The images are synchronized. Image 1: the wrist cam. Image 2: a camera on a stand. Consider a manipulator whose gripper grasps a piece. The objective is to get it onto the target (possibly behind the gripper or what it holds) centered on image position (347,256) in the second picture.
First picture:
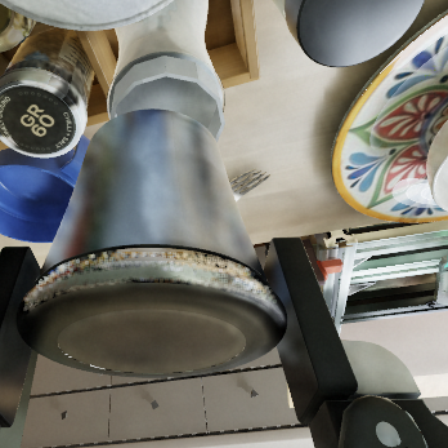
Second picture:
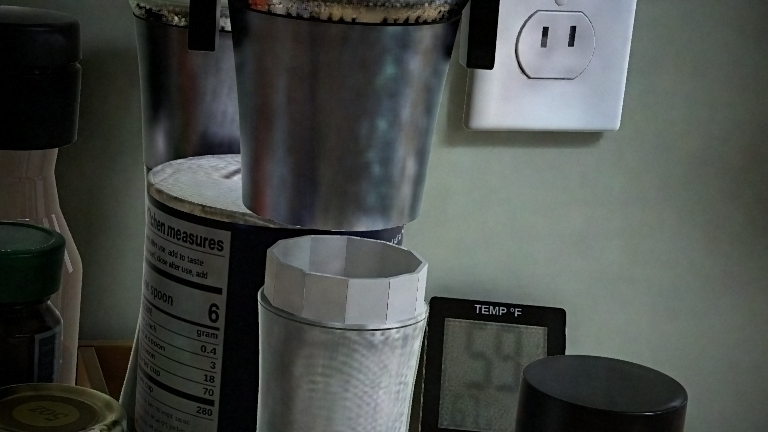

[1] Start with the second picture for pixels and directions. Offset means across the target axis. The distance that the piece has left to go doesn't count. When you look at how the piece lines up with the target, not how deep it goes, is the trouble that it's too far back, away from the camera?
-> No
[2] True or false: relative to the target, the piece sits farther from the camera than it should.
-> False
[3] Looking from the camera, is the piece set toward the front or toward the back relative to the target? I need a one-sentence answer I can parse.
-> It is set toward the front.
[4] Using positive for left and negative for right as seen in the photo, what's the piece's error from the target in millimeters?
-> +5 mm
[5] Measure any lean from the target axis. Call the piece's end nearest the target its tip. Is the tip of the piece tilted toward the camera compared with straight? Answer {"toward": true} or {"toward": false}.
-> {"toward": false}
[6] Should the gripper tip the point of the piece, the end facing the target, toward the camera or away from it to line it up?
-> Toward the camera
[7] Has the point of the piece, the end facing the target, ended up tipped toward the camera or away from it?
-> Away from it
